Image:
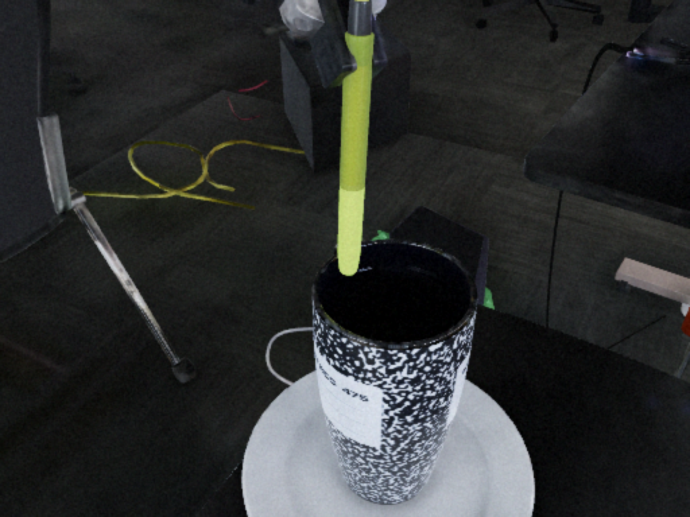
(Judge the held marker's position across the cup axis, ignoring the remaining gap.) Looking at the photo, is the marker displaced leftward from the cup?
Yes

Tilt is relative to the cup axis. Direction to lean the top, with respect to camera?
Toward the camera.

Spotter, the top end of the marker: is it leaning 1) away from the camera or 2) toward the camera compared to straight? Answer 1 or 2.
1

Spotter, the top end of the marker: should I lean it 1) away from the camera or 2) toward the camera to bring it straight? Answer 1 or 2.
2

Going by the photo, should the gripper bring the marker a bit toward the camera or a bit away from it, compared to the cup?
A bit toward the camera, 8.2 mm.

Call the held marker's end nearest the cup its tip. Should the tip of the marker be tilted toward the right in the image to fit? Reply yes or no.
yes
